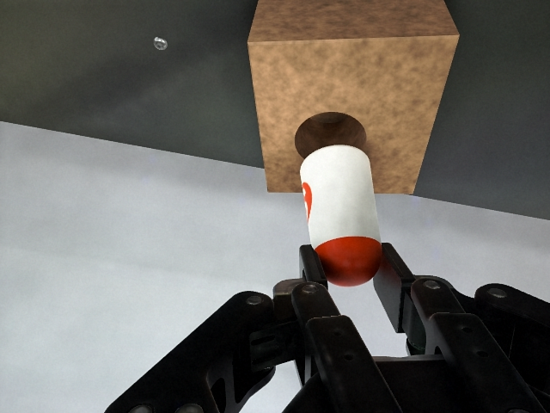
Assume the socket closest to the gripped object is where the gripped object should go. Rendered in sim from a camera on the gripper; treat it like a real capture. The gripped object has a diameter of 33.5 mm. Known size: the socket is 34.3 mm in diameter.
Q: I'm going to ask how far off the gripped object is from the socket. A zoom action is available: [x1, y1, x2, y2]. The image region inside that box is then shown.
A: [200, 80, 470, 350]
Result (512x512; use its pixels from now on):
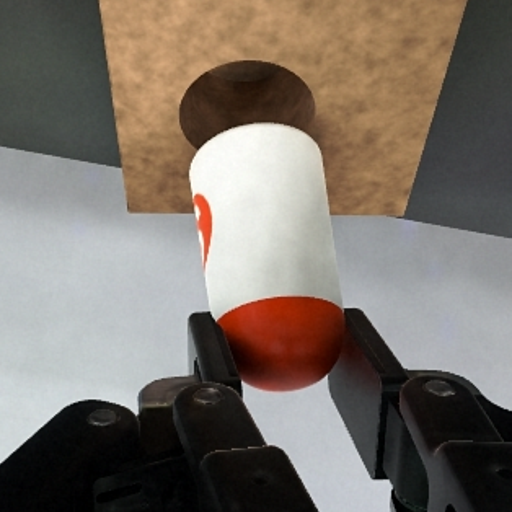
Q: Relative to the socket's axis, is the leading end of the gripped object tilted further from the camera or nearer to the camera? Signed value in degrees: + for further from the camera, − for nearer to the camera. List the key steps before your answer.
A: If it were straight, the gripped object would be seen about 44° from end-on
It's seen about 53° from end-on
Its tail end leans 53 - 44 = 9° further from the camera, so its leading end points nearer to the camera
Answer: -9
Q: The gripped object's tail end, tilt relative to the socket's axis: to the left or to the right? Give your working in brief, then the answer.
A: Leading end at (253, 160)
50 mm back along its center line: (280, 340)
If it were straight, that would be at (256, 323)
The difference has a component of 23.8 px to the right
At about 4.67 px/mm, that's 23.8 / 4.67 = 5.1 mm
Its tail end leans asin(5.1 / 50) = 6° that way, so its leading end points to the left
Answer: right
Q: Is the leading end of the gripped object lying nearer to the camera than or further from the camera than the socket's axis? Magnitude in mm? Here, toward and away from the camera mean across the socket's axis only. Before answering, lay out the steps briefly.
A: Leading end at (253, 160), socket at (246, 116)
Gap along the axis ≈ 6.8 mm
Pushed straight in, it lands at (253, 142)
Its miss has a component of 26.4 px further from the camera
Scale that way ≈ 2.93 px/mm
Offset = 26.4 / 2.93 = 9.0 mm
Answer: further, 9.0 mm
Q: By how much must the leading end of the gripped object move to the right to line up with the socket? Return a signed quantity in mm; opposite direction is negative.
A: -1.7
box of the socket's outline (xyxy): [179, 60, 315, 165]
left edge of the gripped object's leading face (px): (190, 167)
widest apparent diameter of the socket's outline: 137 px
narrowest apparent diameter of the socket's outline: 104 px
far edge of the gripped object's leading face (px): (253, 196)
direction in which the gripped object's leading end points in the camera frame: [-0.04, -0.85, 0.52]
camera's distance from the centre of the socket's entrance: 18.9 cm
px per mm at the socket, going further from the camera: 3.0
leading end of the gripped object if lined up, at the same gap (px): (246, 134)
